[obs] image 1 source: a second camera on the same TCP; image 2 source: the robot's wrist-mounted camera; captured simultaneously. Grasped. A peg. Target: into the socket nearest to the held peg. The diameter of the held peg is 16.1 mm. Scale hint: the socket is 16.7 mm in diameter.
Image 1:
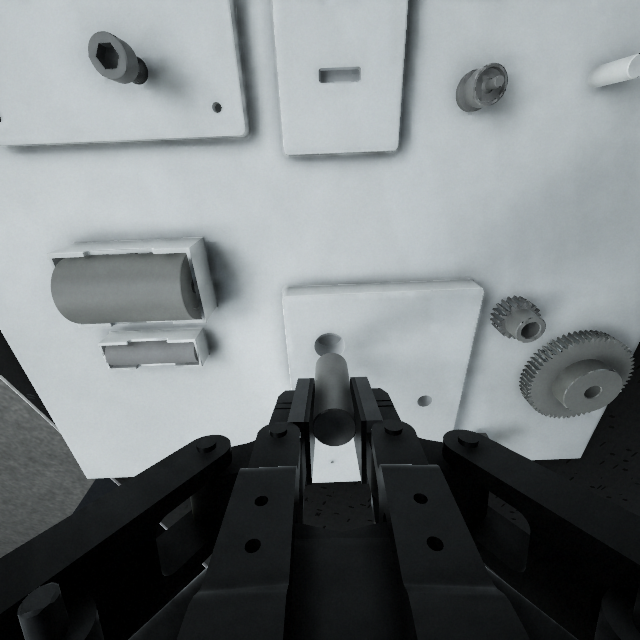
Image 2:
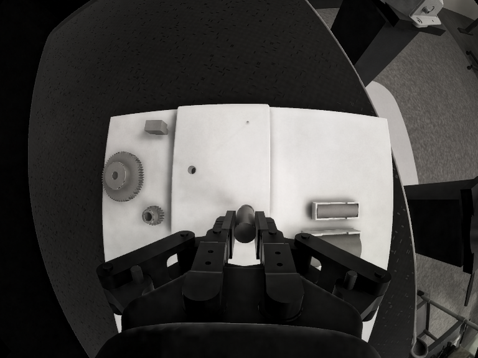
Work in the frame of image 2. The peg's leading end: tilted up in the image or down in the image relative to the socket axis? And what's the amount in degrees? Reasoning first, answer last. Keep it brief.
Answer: Leading end at (245, 214)
30 mm back along its center line: (245, 224)
If it were straight, that would be at (244, 218)
The difference has a component of 6.4 px down in the image
At about 1.26 px/mm, that's 6.4 / 1.26 = 5.1 mm
Its tail end leans asin(5.1 / 30) = 10° that way, so its leading end points up in the image
So: 10 deg up
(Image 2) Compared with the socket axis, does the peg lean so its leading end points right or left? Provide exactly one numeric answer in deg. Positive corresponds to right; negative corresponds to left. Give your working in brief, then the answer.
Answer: Leading end at (245, 214)
30 mm back along its center line: (245, 224)
If it were straight, that would be at (244, 218)
The difference has a component of 0.8 px right
At about 1.28 px/mm, that's 0.8 / 1.28 = 0.6 mm
Its tail end leans asin(0.6 / 30) = 1° that way, so its leading end points left
So: -1
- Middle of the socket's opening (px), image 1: (329, 346)
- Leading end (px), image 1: (331, 366)
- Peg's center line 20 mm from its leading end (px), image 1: (332, 387)
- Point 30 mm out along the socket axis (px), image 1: (332, 380)
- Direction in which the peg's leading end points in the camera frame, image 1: [0.01, -0.31, 0.95]
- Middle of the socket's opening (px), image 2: (245, 212)
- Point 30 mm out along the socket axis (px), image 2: (245, 215)
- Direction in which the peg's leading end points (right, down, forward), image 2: [0.04, -0.09, 0.99]
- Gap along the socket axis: 19.3 mm
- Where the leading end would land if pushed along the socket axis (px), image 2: (245, 212)
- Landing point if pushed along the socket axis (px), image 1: (329, 346)
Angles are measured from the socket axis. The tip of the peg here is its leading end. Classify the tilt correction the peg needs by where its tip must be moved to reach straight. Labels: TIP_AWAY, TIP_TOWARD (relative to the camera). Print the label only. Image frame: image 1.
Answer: TIP_TOWARD
